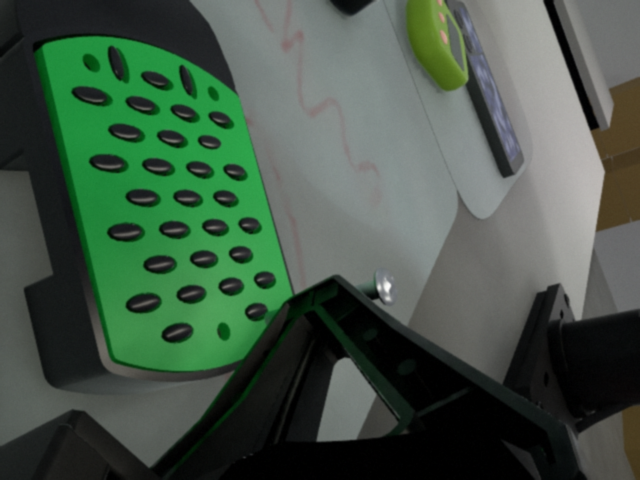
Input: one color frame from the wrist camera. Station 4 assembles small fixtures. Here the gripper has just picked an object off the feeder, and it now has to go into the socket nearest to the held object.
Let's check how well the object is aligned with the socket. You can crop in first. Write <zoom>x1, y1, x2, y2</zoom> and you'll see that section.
<zoom>190, 210, 410, 430</zoom>
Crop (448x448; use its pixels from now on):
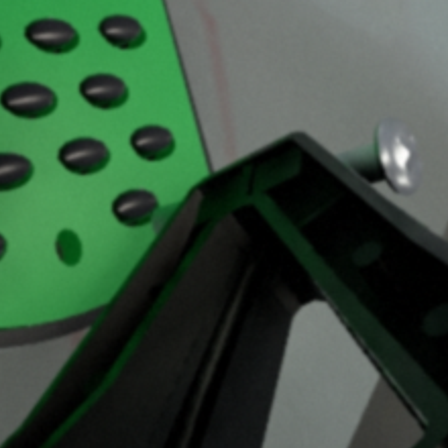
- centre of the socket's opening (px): (69,247)
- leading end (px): (162,224)
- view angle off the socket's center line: 47°
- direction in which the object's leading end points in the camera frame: [-0.82, 0.29, 0.49]

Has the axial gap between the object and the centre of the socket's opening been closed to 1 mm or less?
no
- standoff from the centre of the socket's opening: 12.6 mm
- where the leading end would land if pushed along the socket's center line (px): (78,247)
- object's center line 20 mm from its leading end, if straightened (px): (313,181)

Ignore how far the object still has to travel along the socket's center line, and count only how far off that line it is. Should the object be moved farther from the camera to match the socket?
No
